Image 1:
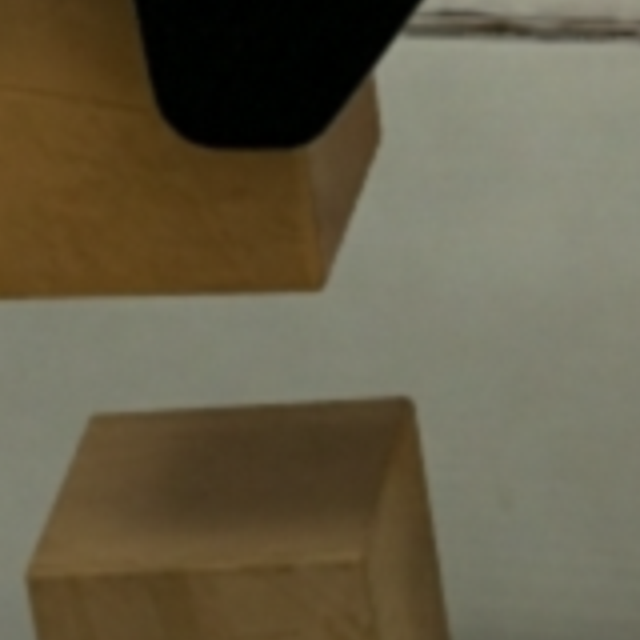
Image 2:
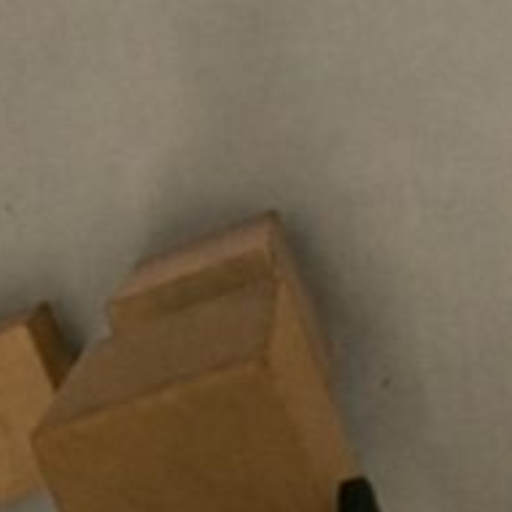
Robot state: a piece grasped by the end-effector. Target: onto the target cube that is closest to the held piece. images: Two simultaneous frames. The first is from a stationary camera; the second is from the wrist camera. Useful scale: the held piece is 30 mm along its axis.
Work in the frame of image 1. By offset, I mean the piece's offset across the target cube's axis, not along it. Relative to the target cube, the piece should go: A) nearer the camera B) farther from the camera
A

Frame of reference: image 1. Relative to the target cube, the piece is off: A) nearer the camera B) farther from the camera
B

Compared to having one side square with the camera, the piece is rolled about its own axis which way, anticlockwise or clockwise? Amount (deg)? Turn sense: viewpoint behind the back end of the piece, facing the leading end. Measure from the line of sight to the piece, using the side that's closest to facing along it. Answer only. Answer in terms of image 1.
Clockwise, 15°

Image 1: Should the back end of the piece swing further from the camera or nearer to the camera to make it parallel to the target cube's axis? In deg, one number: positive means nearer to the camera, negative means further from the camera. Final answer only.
-1

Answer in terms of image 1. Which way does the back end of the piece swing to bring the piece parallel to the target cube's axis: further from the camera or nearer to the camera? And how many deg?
Further, 1°

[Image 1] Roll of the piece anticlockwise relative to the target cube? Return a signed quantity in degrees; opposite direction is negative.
-1
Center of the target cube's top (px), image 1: (221, 479)
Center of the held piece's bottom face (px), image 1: (186, 221)
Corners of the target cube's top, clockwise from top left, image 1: (87, 409), (417, 390), (364, 553), (18, 572)
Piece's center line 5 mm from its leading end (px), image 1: (178, 168)
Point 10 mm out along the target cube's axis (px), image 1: (204, 376)
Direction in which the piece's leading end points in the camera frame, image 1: [0.10, 0.90, 0.42]
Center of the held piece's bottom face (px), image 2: (221, 404)
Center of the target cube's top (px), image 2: (216, 358)
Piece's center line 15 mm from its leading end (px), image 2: (208, 453)
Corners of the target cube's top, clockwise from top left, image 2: (98, 305), (268, 241), (336, 410), (166, 471)
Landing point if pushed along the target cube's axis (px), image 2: (235, 349)
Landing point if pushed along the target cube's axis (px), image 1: (225, 461)
